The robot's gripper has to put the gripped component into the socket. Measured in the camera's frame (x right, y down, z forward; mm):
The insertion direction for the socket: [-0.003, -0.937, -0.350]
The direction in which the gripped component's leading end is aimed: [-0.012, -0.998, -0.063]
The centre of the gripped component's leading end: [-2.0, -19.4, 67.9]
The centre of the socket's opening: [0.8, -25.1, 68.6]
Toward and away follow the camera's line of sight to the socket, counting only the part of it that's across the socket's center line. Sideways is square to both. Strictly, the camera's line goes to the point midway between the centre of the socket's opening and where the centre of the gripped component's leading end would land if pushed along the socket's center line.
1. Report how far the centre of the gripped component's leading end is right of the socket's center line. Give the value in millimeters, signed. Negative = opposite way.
-2.8
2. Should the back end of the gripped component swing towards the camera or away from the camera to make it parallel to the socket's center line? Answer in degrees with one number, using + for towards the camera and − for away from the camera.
-17
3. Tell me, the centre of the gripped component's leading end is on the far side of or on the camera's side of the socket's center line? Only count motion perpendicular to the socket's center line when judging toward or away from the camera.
camera's side
